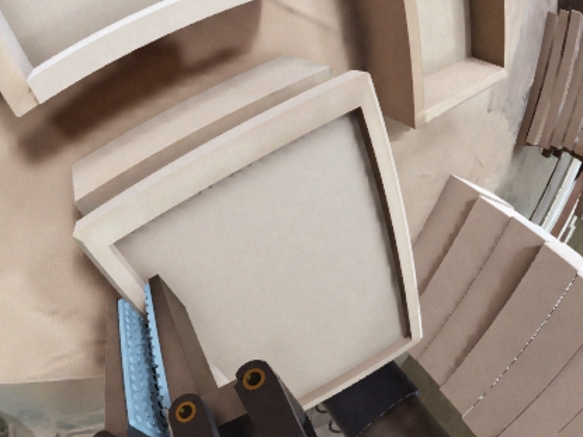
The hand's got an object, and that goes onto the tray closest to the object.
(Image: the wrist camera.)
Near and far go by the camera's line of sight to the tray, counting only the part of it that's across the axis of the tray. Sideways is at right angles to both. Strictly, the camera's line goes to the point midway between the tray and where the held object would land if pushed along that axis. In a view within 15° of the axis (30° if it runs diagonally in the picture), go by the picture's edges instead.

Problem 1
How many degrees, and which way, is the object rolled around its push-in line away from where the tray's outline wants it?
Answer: 4° counterclockwise.

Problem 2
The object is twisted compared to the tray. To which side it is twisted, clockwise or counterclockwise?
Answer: Counterclockwise

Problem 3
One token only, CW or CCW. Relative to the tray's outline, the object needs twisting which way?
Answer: CW

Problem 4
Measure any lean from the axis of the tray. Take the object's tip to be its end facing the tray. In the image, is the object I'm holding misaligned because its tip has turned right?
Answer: Yes

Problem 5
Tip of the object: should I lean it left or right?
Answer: Left.

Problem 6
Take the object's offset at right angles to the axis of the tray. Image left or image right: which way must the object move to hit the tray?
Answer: Image left

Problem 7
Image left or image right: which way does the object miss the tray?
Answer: Image right

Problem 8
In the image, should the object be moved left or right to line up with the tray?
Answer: Left

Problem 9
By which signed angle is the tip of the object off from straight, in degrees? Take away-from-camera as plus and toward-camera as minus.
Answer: +12°
